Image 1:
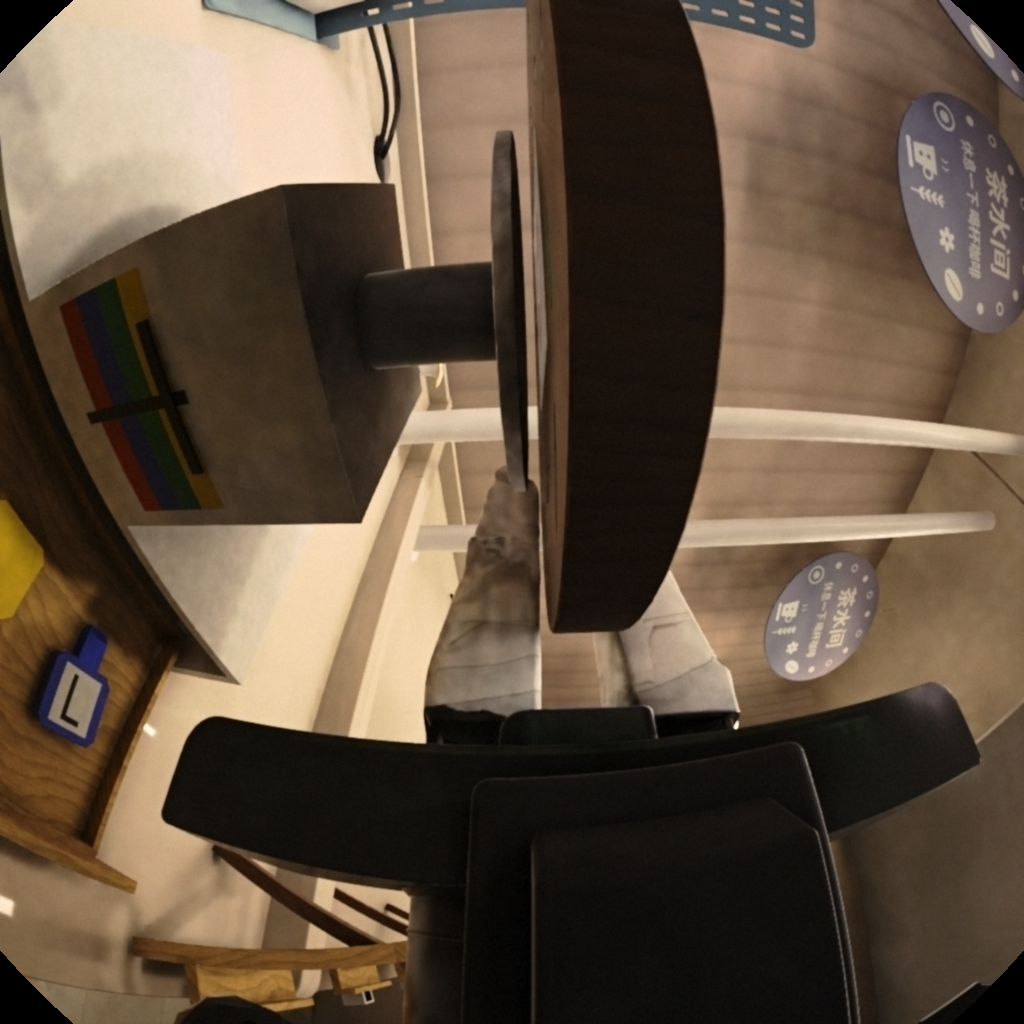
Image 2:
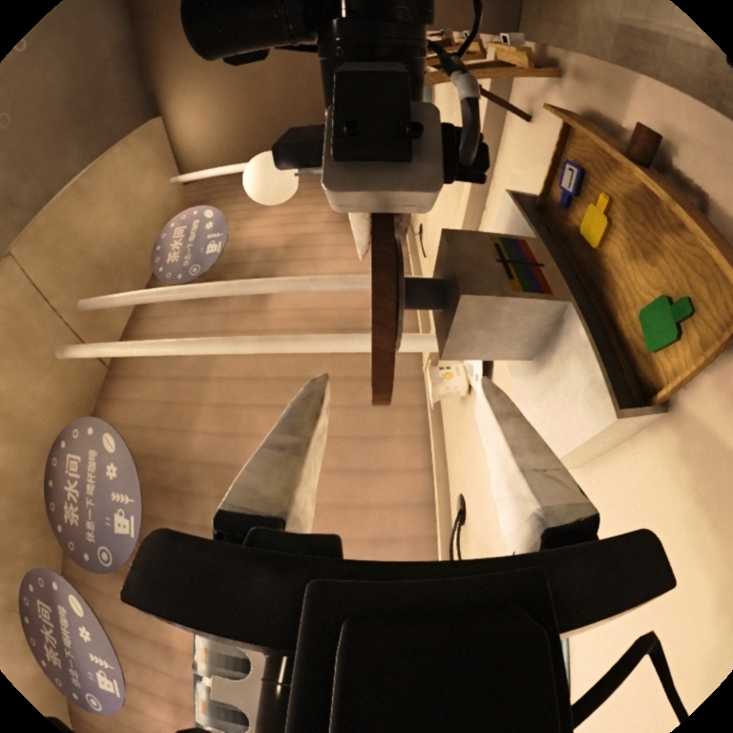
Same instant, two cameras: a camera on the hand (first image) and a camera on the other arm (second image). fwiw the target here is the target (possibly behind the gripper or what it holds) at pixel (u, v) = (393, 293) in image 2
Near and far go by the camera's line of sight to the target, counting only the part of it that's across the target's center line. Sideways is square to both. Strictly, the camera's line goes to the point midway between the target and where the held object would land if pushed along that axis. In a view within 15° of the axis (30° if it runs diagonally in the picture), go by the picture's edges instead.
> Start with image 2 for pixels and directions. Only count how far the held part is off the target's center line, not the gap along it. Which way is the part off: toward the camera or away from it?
Toward the camera, 5.9 mm.

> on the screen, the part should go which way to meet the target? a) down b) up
b

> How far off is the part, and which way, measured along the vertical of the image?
3.4 mm toward the bottom
